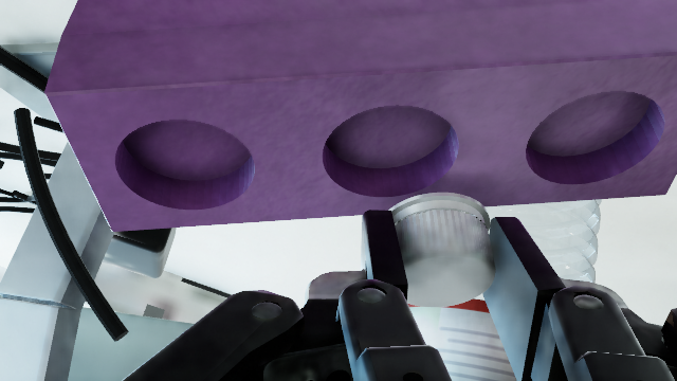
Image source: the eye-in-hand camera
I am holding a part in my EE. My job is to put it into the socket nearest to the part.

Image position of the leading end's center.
(433,225)
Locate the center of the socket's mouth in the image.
(390,154)
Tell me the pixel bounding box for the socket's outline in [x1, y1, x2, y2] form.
[322, 105, 458, 197]
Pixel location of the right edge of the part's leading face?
(489,217)
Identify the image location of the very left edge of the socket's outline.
(323,165)
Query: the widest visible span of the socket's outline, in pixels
137
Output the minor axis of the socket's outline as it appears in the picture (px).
90
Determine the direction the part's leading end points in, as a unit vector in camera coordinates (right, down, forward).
[-0.03, -0.78, 0.62]
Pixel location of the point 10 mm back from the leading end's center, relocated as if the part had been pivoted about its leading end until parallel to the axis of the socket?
(439,259)
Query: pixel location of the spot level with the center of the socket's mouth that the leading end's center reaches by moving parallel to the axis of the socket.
(427,187)
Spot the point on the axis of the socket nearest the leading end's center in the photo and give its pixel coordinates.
(395,192)
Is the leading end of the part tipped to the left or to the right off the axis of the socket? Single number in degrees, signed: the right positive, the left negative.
1
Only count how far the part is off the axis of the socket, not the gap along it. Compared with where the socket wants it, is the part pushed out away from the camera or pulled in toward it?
Pushed out
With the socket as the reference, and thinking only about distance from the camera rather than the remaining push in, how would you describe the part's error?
Further from the camera than the target
